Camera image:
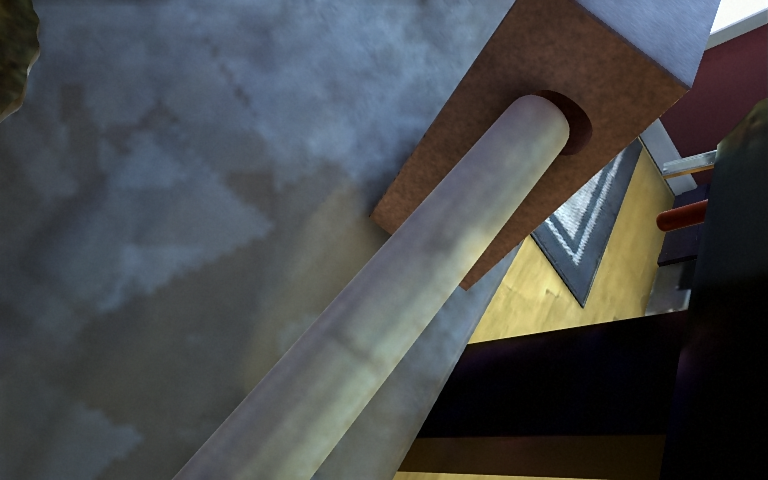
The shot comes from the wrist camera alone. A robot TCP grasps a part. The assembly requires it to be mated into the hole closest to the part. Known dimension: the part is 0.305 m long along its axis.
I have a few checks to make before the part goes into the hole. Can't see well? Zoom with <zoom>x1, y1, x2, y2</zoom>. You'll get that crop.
<zoom>370, 0, 640, 270</zoom>
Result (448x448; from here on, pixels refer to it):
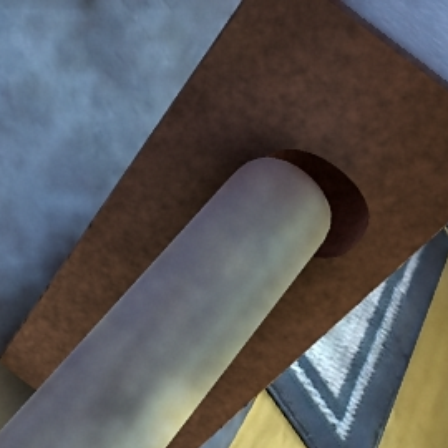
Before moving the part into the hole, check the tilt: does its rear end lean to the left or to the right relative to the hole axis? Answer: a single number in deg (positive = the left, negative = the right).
6
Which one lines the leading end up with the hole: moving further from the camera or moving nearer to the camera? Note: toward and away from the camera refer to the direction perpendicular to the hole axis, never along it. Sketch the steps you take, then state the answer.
Leading end at (293, 188), hole at (306, 205)
Gap along the axis ≈ 1.4 mm
Pushed straight in, it lands at (297, 181)
Its miss has a component of 16.1 px nearer to the camera
Scale that way ≈ 8.46 px/mm
Offset = 16.1 / 8.46 = 1.9 mm
Final answer: Further
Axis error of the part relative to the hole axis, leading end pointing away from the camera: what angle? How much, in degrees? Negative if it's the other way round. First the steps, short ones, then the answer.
Leading end at (293, 188)
30 mm back along its center line: (139, 376)
If it were straight, that would be at (183, 368)
The difference has a component of 32.4 px further from the camera
At about 8.27 px/mm, that's 32.4 / 8.27 = 3.9 mm
Its rear end leans asin(3.9 / 30) = 7° that way, so its leading end points nearer to the camera
Final answer: -7
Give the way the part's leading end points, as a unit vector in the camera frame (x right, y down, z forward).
[0.58, -0.64, 0.51]
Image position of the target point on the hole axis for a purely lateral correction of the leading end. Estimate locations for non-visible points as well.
(302, 212)
